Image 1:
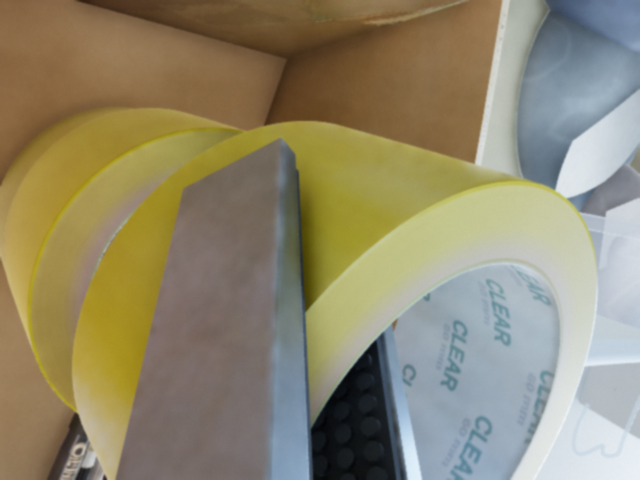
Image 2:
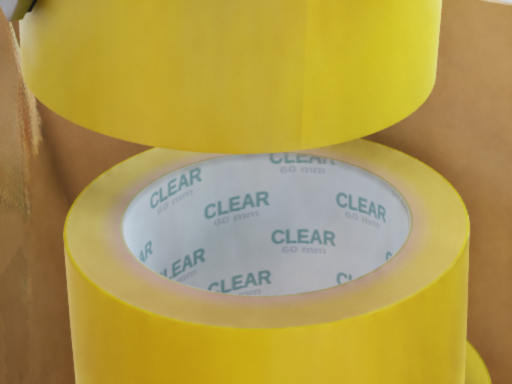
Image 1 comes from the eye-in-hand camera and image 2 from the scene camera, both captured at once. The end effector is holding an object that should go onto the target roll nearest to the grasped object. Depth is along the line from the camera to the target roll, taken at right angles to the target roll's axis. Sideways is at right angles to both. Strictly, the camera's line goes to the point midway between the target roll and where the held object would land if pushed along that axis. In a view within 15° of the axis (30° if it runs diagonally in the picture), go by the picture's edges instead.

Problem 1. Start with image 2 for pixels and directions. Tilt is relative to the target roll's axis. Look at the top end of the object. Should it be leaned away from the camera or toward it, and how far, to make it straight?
Toward the camera, 2 degrees
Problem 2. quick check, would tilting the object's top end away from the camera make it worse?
yes
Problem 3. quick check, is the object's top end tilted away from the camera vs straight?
yes
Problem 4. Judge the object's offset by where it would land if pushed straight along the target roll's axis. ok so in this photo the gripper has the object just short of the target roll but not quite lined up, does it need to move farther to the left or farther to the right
farther to the right
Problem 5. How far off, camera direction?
4 mm too far from the camera.
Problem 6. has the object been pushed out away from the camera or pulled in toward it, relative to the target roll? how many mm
pushed out away from the camera, 4 mm
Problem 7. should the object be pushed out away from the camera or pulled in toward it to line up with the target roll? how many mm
pulled in toward the camera, 4 mm
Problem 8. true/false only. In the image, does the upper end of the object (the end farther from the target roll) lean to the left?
false
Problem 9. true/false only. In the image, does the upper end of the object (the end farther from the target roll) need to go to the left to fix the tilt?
true
